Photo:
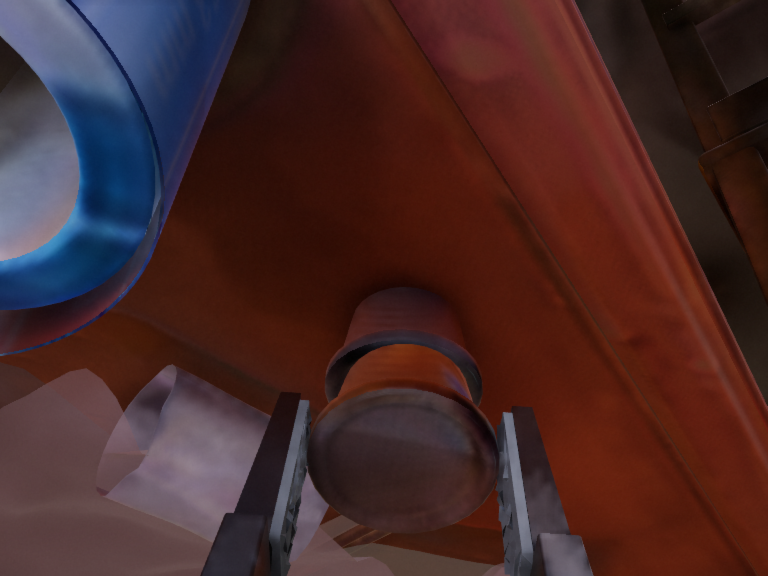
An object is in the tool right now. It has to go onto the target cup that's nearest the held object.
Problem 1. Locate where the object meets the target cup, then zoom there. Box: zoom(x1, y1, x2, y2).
zoom(240, 150, 630, 540)
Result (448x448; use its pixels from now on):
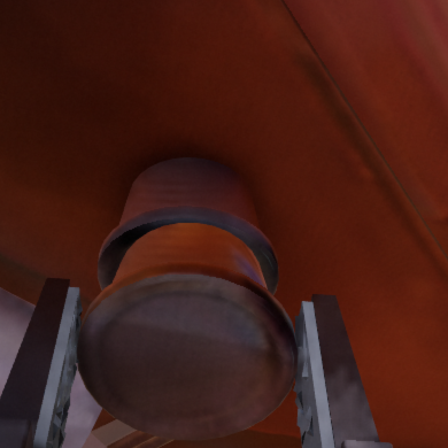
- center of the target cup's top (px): (187, 282)
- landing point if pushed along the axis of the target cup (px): (191, 249)
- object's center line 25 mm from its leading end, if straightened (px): (186, 384)
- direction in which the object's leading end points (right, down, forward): [0.05, -0.50, 0.86]
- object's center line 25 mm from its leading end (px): (186, 362)
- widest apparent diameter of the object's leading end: 144 px
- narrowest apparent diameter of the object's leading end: 114 px
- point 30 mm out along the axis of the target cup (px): (183, 401)

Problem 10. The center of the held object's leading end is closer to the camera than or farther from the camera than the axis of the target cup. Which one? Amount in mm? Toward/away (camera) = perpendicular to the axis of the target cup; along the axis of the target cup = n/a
closer, 12 mm

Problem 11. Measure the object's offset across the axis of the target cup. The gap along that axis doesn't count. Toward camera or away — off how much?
12 mm toward the camera.
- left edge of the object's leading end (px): (118, 276)
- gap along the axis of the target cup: 8 mm
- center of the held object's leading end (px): (190, 279)

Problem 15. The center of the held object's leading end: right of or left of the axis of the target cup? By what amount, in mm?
right, 1 mm

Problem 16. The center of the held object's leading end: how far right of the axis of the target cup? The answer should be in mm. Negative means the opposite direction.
1
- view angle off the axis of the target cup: 52.5 degrees

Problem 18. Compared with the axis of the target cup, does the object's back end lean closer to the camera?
yes

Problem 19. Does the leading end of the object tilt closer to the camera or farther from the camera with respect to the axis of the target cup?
farther
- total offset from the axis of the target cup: 12 mm
